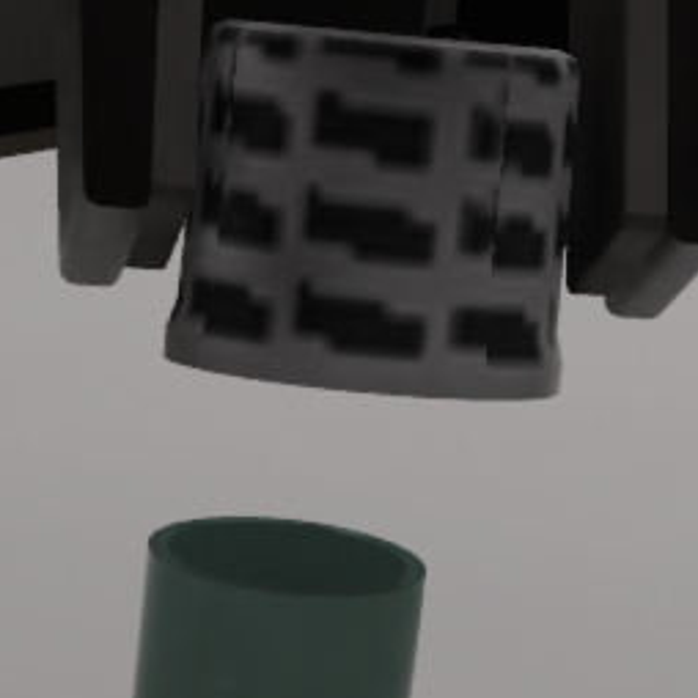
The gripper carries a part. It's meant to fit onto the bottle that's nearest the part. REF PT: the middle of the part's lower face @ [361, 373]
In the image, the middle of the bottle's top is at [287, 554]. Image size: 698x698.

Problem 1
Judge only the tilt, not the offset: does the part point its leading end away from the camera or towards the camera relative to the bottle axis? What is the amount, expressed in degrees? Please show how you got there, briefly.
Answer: If it were straight, the part would be seen about 78° from end-on
It's seen about 85° from end-on
Its back end leans 85 - 78 = 7° away from the camera, so its leading end points towards the camera
So: towards, 7°
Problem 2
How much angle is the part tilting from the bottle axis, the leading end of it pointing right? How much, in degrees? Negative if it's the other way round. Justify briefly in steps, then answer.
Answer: Leading end at [361, 373]
20 mm back along its center line: [389, 81]
If it were straight, that would be at [392, 84]
The difference has a component of 2.8 px left
At about 14.76 px/mm, that's 2.8 / 14.76 = 0.2 mm
Its back end leans asin(0.2 / 20) = 1° that way, so its leading end points right
So: 1
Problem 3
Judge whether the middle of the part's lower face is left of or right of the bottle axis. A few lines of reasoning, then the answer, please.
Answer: Leading end at [361, 373], bottle at [287, 554]
Gap along the axis ≈ 15.0 mm
Pushed straight on, it lands at [338, 582]
Its miss has a component of 54.2 px right
Scale that way ≈ 14.16 px/mm
Offset = 54.2 / 14.16 = 3.8 mm
So: right
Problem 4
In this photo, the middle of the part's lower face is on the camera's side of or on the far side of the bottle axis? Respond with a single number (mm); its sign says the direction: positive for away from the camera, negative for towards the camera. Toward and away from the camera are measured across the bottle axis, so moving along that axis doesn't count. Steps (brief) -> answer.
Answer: Leading end at [361, 373], bottle at [287, 554]
Gap along the axis ≈ 15.0 mm
Pushed straight on, it lands at [338, 582]
Its miss has a component of 22.0 px towards the camera
Scale that way ≈ 3.79 px/mm
Offset = 22.0 / 3.79 = 5.8 mm
So: -5.8
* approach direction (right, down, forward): [-0.10, 0.96, 0.24]
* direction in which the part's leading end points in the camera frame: [-0.09, 0.99, 0.13]
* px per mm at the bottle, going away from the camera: 3.7
